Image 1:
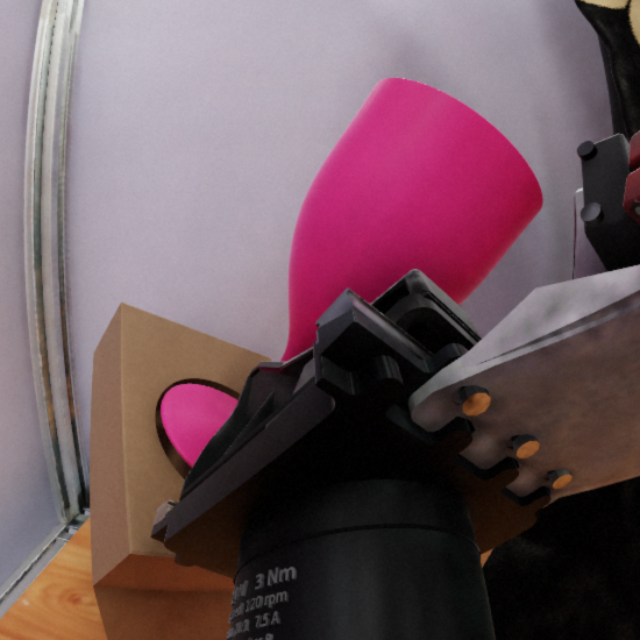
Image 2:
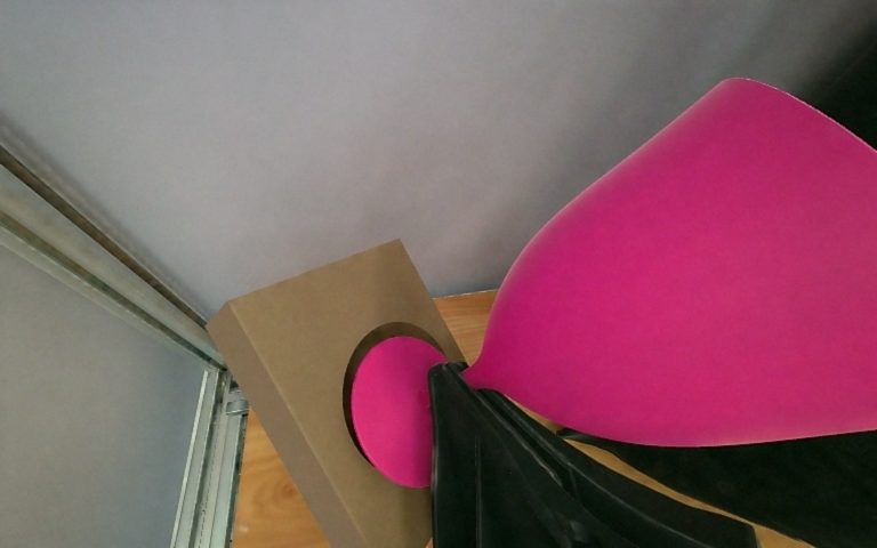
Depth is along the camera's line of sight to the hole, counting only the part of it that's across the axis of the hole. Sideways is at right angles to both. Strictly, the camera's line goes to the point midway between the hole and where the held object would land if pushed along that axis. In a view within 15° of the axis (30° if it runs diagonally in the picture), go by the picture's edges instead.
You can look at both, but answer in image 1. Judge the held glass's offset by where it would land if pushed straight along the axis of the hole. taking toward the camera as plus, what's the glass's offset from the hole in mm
+7 mm

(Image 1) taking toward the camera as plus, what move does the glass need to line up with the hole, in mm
-7 mm

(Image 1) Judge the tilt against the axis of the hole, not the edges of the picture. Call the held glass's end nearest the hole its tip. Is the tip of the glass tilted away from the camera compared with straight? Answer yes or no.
no
